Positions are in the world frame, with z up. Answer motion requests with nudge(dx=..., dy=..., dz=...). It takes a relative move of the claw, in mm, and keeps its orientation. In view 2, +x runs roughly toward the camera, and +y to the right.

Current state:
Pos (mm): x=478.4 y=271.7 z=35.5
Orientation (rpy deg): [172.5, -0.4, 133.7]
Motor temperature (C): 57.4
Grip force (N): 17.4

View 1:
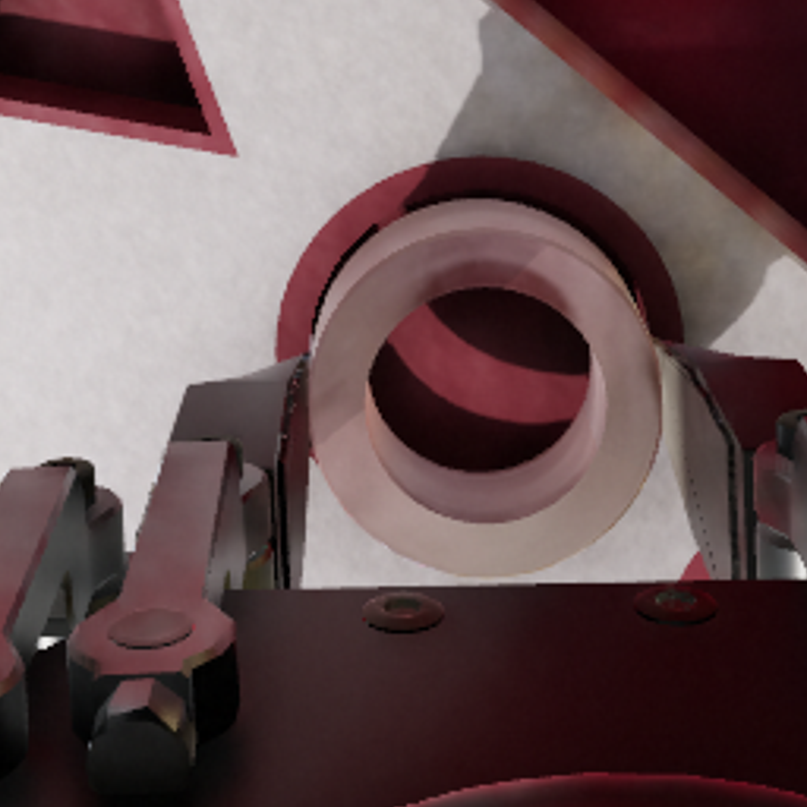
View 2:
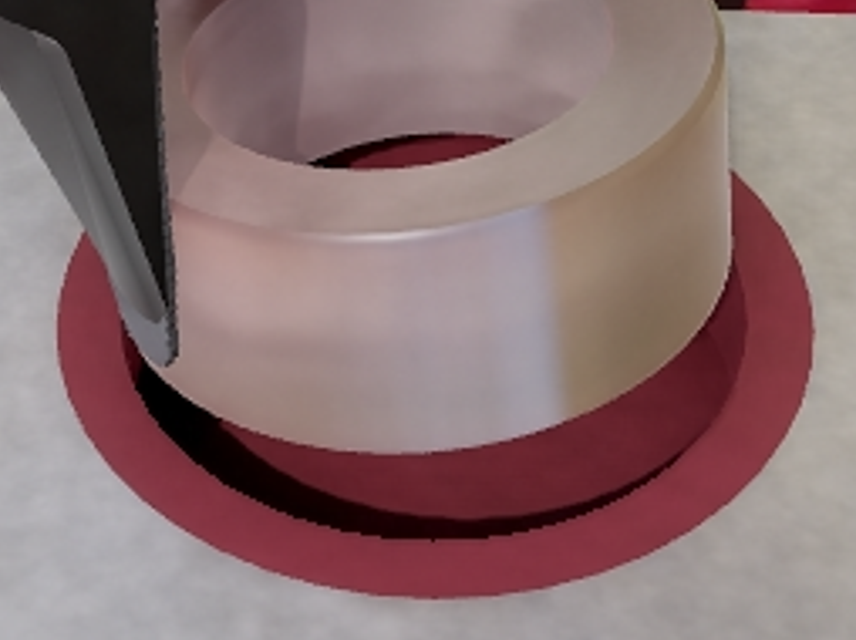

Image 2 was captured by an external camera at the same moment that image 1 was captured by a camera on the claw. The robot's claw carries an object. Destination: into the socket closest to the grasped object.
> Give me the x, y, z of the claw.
x=478.4 y=271.7 z=35.5

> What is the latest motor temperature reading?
57.4 C

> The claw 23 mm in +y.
nudge(dx=0.0, dy=23.0, dz=0.0)
